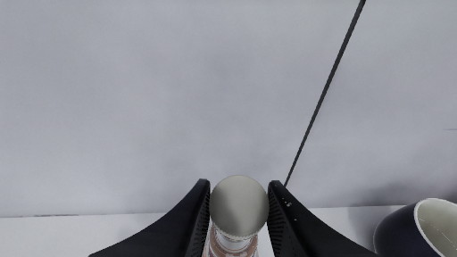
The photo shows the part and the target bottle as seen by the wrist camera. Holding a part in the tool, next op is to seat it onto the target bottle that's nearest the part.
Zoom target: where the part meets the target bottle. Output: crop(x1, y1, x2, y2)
crop(190, 157, 290, 257)
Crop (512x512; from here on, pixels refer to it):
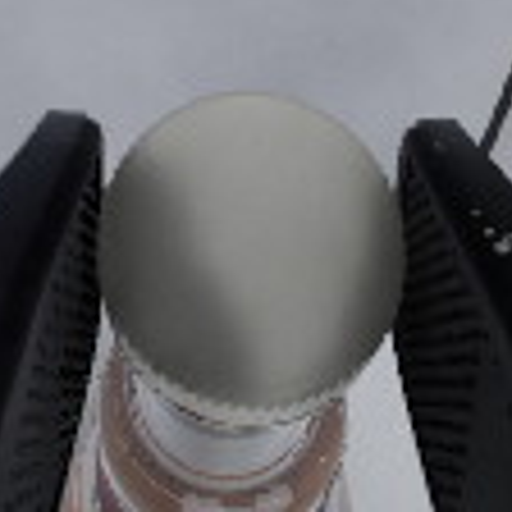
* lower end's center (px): [245, 271]
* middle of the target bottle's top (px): [231, 335]
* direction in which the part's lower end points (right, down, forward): [0.00, 0.55, 0.84]
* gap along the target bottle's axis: 27.6 mm
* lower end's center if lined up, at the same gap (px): [246, 238]
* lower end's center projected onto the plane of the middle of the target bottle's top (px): [230, 365]

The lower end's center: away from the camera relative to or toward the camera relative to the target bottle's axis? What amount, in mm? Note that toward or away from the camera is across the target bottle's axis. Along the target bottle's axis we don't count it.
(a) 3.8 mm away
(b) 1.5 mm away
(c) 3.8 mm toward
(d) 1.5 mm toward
c

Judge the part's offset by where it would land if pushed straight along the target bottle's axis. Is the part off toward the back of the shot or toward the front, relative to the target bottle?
Toward the front

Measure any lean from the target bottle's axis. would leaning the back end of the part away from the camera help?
yes

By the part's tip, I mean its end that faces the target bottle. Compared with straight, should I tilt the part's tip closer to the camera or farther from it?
Closer to the camera.
